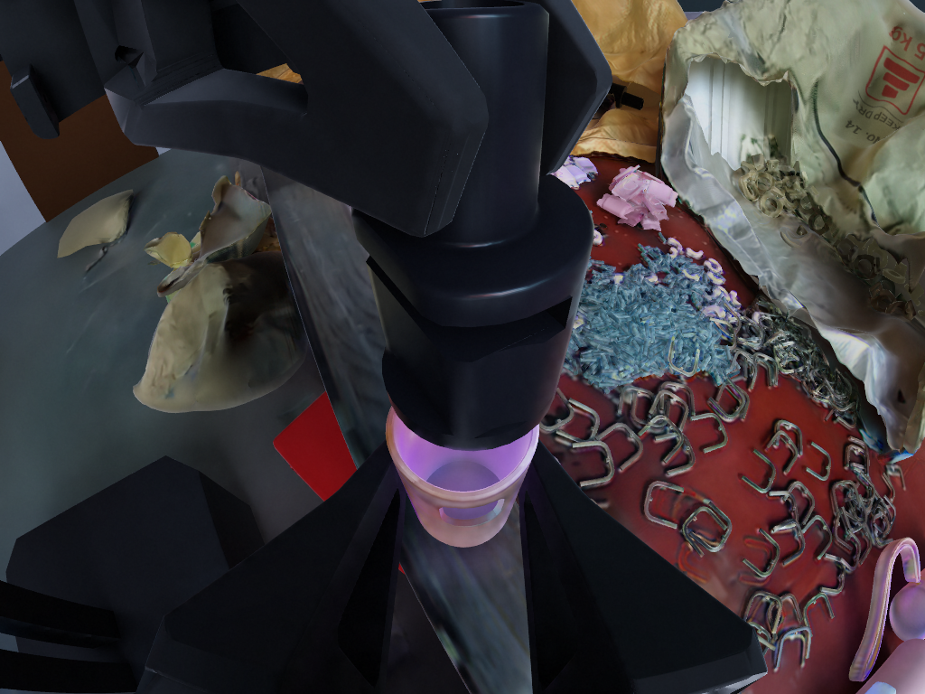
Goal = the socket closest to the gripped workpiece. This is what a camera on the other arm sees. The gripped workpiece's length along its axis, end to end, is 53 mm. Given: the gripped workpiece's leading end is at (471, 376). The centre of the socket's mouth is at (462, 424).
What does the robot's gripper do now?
Tilt the gripped workpiece's tail end 3° toward the viewer, pivoting on its lower end. Shift the gripped workpiece 2 mm to the left and 1 mm away from the viewer. Then guide it straight in.
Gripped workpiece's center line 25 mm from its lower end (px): (468, 252)
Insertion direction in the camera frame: [0.00, 0.59, 0.81]
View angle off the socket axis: 26°
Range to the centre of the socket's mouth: 8.5 cm
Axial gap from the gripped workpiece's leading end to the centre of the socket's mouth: 19 mm
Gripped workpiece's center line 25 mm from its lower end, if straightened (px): (474, 258)
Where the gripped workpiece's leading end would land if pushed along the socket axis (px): (470, 426)
